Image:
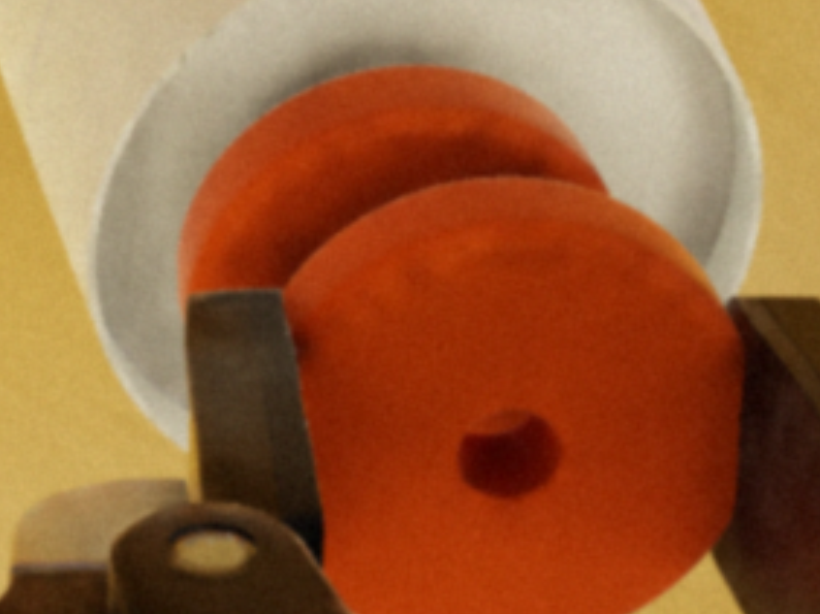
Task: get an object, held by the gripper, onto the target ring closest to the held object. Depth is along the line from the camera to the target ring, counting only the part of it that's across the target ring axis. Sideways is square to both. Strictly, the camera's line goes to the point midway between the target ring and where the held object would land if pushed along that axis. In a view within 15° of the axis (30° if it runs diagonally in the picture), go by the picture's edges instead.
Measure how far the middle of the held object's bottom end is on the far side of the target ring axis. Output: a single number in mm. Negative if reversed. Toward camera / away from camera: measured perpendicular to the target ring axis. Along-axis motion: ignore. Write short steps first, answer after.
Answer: Leading end at (486, 383), target ring at (414, 313)
Gap along the axis ≈ 11.9 mm
Pushed straight on, it lands at (449, 294)
Its miss has a component of 5.0 px toward the camera
Scale that way ≈ 9.6 px/mm
Offset = 5.0 / 9.6 = 0.5 mm
Answer: -0.5
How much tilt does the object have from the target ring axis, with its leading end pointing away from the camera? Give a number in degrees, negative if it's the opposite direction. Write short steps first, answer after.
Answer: Leading end at (486, 383)
10 mm back along its center line: (510, 457)
If it were straight, that would be at (521, 467)
The difference has a component of 12.7 px toward the camera
At about 10.22 px/mm, that's 12.7 / 10.22 = 1.2 mm
Its rear end leans asin(1.2 / 10) = 7° that way, so its leading end points away from the camera
Answer: 7
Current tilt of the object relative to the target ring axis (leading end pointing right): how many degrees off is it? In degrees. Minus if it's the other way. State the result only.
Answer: 3
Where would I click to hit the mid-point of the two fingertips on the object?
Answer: (489, 399)
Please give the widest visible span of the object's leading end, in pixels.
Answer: 484
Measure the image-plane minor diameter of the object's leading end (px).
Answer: 405
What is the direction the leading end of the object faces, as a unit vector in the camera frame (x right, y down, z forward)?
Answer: [-0.01, -0.40, 0.92]
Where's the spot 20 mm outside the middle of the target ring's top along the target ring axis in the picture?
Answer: (475, 470)
